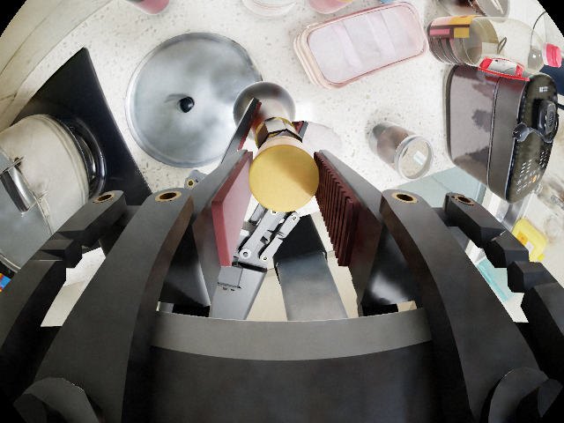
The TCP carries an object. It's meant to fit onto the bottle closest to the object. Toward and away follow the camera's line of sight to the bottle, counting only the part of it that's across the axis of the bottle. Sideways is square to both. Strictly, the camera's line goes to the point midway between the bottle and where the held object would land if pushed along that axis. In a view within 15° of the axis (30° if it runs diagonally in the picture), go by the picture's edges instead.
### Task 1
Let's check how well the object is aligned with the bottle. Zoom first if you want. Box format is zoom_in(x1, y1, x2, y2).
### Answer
zoom_in(220, 100, 340, 220)
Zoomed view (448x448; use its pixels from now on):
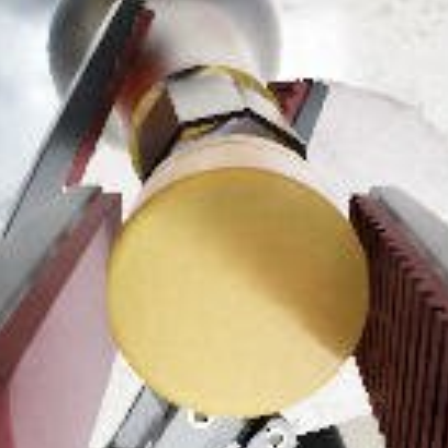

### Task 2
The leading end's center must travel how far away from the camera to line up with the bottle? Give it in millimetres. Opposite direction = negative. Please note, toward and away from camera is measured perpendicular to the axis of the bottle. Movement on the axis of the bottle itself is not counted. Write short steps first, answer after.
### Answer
Leading end at (234, 236), bottle at (230, 190)
Gap along the axis ≈ 4.9 mm
Pushed straight on, it lands at (230, 225)
Its miss has a component of 31.9 px further from the camera
Scale that way ≈ 5.65 px/mm
Offset = 31.9 / 5.65 = 5.6 mm
=> -5.6

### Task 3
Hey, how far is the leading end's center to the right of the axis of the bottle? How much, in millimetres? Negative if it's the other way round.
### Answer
-2.3

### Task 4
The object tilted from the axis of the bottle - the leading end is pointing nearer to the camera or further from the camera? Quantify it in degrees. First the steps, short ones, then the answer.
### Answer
If it were straight, the object would be seen about 24° from end-on
It's seen about 15° from end-on
Its tail end leans 24 - 15 = 9° nearer to the camera, so its leading end points further from the camera
=> further, 9°

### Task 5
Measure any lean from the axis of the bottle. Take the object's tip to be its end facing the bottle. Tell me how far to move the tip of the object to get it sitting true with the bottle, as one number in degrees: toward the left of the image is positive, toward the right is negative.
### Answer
5°

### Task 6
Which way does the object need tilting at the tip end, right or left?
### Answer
Left
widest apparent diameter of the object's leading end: 207 px
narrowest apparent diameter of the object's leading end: 196 px
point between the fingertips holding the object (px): (235, 263)
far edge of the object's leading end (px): (272, 325)
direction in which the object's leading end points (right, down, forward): [0.00, -0.45, 0.89]
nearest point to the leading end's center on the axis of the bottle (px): (235, 200)
